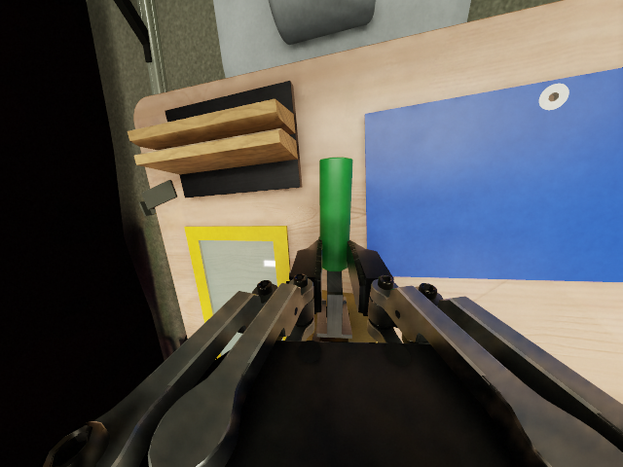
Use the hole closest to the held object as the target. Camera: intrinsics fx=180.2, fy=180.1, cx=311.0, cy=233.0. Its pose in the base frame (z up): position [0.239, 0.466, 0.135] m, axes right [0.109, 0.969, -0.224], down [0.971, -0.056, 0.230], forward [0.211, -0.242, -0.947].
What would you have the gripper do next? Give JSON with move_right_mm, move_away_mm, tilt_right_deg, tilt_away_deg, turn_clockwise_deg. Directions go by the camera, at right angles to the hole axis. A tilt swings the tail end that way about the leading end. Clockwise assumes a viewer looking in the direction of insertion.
{"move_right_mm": -0.1, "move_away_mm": -0.2, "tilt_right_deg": 0, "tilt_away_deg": 1, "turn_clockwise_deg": 9}
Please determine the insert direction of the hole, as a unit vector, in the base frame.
[0.99, -0.10, 0.00]
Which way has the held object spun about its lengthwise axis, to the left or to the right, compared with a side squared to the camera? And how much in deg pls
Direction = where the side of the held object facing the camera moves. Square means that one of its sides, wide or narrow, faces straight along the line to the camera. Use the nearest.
right, 3°
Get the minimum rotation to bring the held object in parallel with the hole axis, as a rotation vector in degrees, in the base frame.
[0, -1, 0]
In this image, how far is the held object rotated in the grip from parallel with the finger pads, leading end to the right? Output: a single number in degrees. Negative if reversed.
0
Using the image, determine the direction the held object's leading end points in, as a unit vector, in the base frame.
[0.99, -0.10, -0.02]
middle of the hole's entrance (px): (332, 323)
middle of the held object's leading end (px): (332, 316)
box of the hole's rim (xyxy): [311, 305, 349, 349]
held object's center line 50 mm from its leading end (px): (334, 257)
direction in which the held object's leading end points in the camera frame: [0.01, 0.97, 0.26]
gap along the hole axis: 7 mm
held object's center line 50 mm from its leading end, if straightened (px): (334, 256)
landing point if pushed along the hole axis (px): (332, 323)
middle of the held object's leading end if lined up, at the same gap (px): (332, 316)
